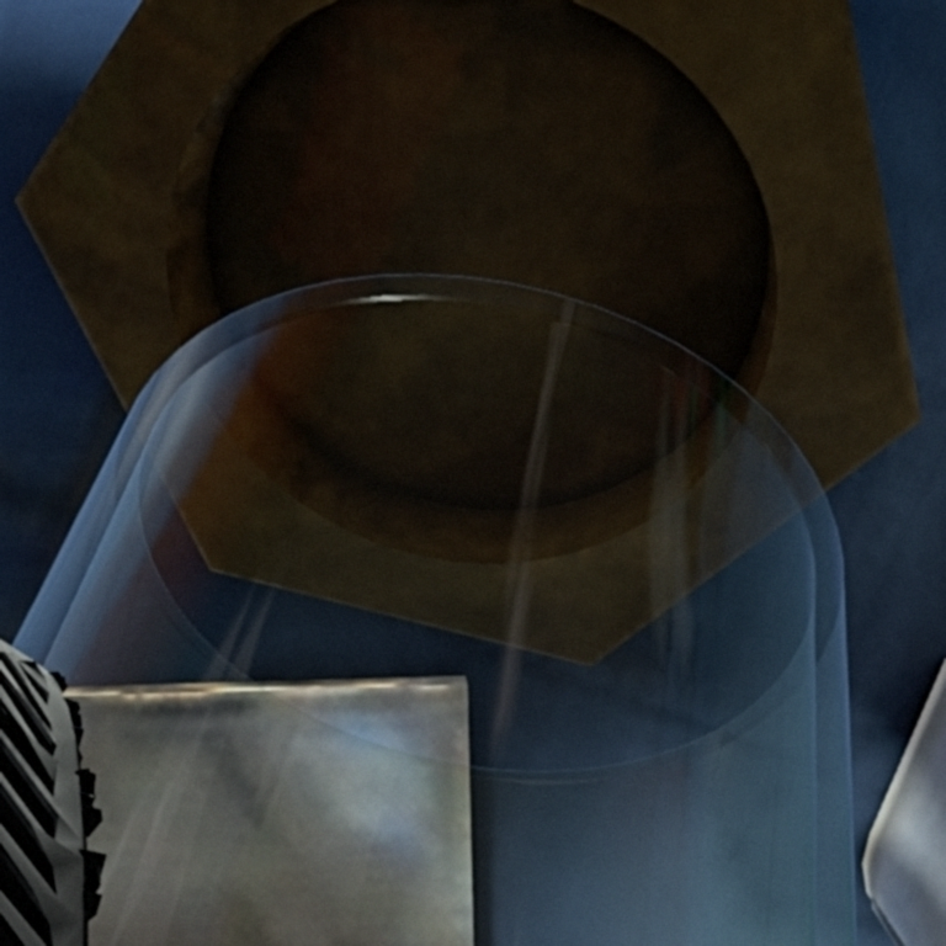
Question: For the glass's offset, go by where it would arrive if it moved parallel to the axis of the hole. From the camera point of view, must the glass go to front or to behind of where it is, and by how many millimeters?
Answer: To front, 10.6 mm
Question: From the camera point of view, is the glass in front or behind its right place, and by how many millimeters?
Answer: Behind, 10.6 mm
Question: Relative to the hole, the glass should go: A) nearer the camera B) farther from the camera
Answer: A
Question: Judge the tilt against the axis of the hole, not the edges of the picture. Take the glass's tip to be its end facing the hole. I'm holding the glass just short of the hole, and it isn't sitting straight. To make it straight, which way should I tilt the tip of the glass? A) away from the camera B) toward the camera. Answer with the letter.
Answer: A
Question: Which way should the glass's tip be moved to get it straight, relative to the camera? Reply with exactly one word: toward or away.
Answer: away
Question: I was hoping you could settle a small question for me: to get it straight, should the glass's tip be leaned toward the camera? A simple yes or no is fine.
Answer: No
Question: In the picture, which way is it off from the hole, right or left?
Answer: right
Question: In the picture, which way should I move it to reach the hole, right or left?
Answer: left
